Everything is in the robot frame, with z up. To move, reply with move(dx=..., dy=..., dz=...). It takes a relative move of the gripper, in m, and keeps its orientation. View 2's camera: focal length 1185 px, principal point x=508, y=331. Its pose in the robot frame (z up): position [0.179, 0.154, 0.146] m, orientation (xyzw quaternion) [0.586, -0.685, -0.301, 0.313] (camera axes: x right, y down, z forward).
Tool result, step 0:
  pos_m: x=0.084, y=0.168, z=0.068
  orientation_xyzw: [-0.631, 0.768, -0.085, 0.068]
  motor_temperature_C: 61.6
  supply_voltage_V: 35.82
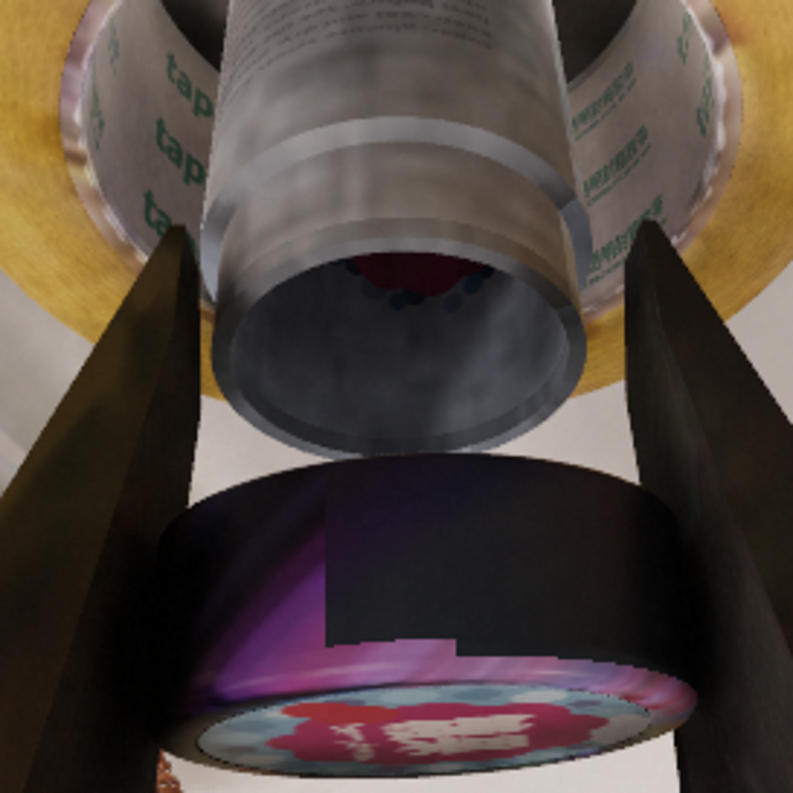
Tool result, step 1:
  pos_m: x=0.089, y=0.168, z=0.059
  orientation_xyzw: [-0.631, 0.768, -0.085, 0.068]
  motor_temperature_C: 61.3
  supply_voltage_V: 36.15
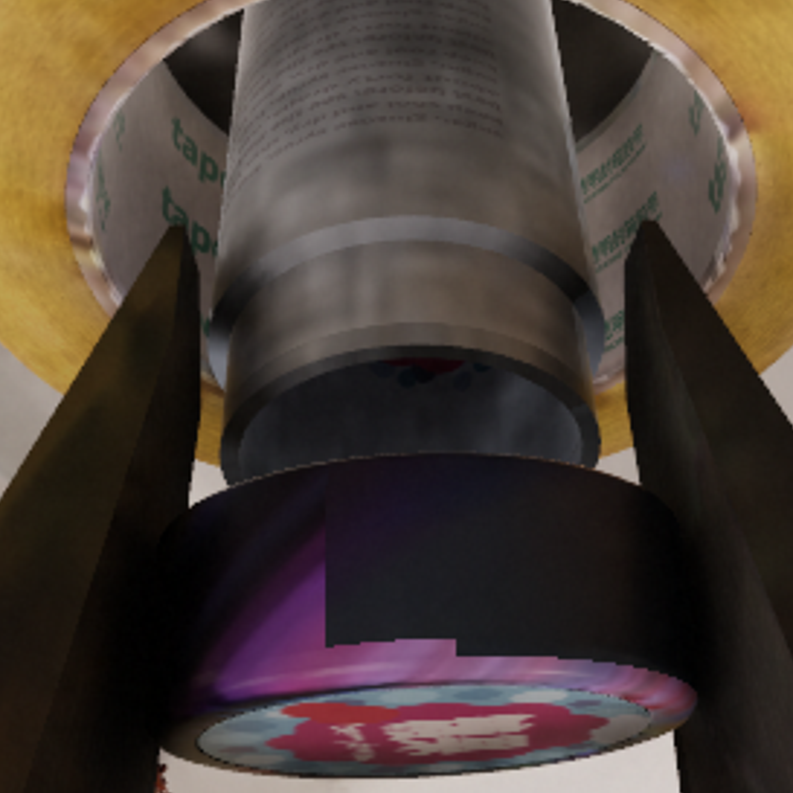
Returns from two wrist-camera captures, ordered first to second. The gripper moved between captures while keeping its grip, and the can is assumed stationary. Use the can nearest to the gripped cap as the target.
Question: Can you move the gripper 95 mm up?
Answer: move(dx=0.000, dy=0.000, dz=0.095)

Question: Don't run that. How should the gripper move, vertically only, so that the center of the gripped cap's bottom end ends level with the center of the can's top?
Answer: move(dx=0.000, dy=0.000, dz=-0.013)
